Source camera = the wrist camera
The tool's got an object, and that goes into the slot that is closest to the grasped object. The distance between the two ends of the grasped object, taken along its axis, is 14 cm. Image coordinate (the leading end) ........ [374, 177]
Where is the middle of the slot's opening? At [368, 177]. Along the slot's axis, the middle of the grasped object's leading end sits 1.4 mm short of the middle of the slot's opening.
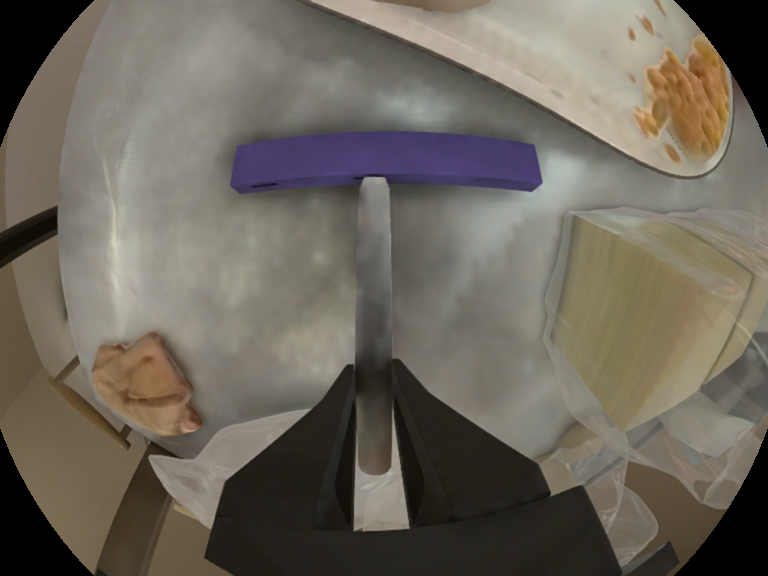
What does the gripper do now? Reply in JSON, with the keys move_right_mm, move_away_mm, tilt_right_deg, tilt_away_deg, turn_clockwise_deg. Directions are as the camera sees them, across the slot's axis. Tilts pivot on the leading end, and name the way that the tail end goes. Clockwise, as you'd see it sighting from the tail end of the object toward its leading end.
{"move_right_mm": -2.1, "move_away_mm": 3.3, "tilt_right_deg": 1, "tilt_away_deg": -15, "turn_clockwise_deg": 0}

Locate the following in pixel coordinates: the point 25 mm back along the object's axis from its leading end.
[373, 244]

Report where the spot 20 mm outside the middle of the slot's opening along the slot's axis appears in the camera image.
[369, 227]

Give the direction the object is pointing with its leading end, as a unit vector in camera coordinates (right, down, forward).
[0.01, -0.98, -0.19]

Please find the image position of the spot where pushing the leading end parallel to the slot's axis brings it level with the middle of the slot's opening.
[374, 174]

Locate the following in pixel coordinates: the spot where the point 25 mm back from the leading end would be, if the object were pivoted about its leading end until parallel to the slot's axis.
[375, 242]

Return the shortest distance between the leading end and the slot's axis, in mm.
3.9 mm
